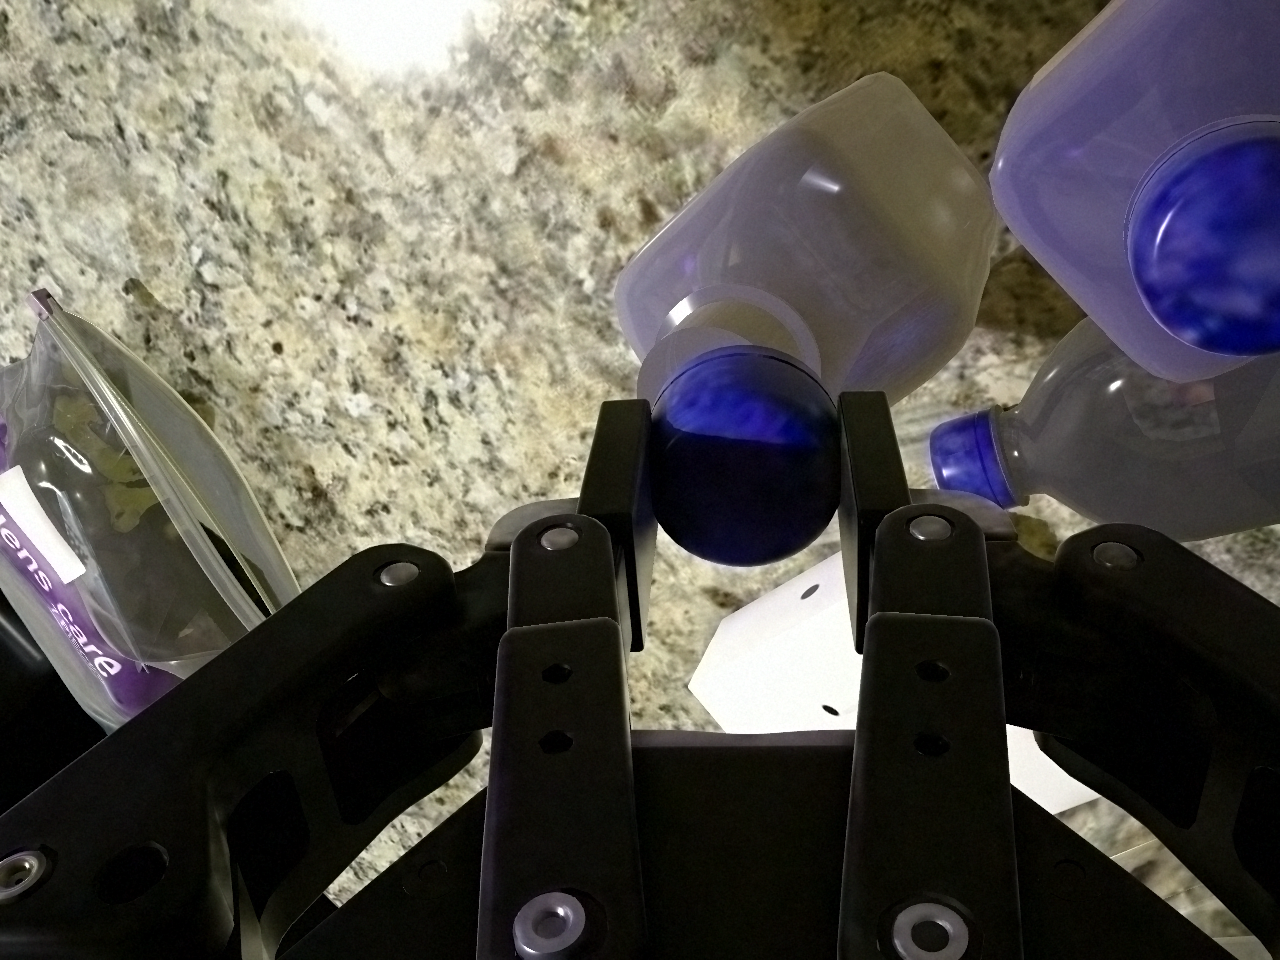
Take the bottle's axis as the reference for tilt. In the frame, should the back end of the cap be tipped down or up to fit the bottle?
up

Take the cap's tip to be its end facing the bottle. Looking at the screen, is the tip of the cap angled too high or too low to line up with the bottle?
Too high

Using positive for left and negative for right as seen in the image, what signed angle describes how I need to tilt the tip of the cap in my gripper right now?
-14°

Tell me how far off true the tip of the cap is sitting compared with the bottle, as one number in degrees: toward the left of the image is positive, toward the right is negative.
14°

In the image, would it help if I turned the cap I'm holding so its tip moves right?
Yes

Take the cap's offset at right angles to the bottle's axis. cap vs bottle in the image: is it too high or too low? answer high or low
low

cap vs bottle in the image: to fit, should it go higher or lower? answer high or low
high

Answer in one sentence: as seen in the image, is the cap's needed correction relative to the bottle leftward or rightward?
Its needed correction is leftward.

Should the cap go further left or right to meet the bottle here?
left

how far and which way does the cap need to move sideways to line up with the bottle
8 mm left
